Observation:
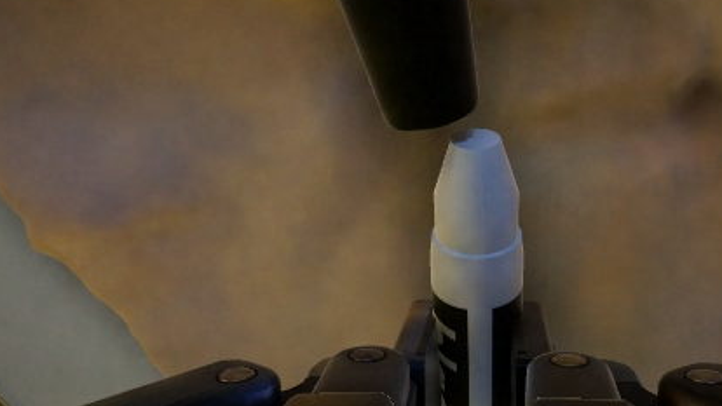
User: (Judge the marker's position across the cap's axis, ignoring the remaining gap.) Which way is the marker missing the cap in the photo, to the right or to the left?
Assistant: It's missing it to the right.

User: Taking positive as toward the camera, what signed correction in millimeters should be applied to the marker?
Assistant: -3.8 mm

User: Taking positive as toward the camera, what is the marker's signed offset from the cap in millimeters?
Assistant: +3.8 mm

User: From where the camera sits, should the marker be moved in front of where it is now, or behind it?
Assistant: behind

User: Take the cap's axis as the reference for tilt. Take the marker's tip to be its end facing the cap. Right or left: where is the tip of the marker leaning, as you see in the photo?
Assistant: right

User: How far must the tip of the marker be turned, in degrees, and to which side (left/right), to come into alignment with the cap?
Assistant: 11 degrees, left

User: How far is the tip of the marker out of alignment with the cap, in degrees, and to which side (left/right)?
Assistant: 11 degrees, right
